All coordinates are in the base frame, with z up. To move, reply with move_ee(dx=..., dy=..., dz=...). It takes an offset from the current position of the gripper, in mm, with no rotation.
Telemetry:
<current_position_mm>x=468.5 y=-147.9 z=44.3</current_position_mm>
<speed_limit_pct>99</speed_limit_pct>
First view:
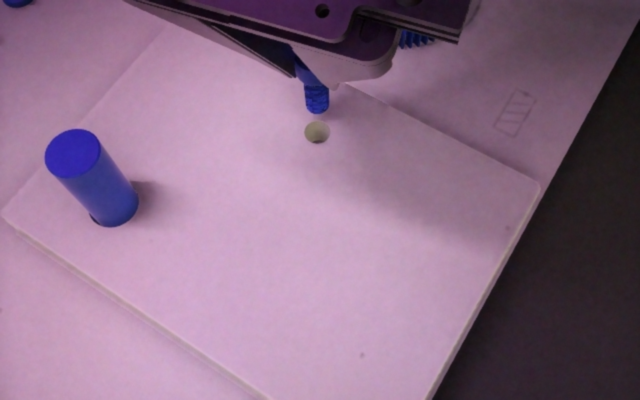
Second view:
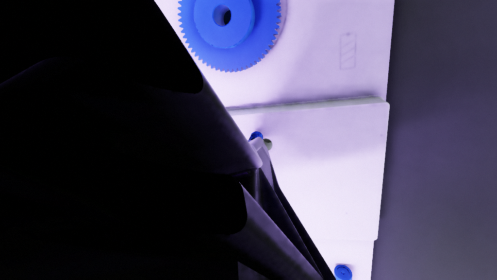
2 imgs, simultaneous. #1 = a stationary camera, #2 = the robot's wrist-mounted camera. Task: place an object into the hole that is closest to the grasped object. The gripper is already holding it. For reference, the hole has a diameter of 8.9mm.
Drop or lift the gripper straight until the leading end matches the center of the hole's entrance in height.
move_ee(dx=0.0, dy=0.0, dz=-3.7)
